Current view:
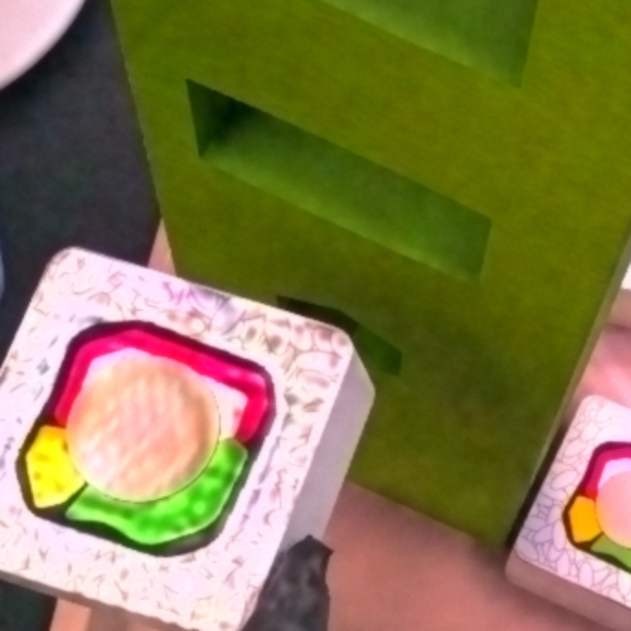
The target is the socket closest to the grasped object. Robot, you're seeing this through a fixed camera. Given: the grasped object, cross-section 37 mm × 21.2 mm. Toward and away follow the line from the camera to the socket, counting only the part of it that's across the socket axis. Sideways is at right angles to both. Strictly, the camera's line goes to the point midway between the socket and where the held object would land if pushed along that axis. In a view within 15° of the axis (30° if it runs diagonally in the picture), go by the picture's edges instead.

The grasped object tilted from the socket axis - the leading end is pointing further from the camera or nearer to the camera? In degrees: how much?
Nearer, 4°

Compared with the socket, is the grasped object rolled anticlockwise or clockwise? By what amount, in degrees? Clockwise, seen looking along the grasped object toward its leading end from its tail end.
Anticlockwise, 7°

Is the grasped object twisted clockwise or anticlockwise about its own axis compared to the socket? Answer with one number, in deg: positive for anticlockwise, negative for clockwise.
7

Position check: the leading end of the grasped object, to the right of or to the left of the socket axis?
Left

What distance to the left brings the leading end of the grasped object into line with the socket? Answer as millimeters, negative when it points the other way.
-4.5

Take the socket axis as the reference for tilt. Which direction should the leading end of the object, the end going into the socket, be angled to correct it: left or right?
right

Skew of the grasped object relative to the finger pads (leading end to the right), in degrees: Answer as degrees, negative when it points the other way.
0

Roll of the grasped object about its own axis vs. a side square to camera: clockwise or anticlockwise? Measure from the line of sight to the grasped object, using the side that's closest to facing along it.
Anticlockwise
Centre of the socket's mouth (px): (339, 187)
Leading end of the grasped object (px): (226, 312)
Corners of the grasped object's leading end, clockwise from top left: (61, 240), (356, 331), (378, 379), (109, 295)
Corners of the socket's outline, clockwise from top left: (185, 74), (492, 216), (477, 289), (200, 161)
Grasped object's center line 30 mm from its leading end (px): (130, 547)
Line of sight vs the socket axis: 68°
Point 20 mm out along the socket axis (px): (265, 322)
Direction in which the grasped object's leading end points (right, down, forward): [0.29, -0.91, 0.28]
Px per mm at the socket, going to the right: 8.2
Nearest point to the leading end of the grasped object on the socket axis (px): (262, 327)
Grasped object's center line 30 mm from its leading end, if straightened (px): (102, 533)
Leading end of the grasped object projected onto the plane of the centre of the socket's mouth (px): (305, 173)
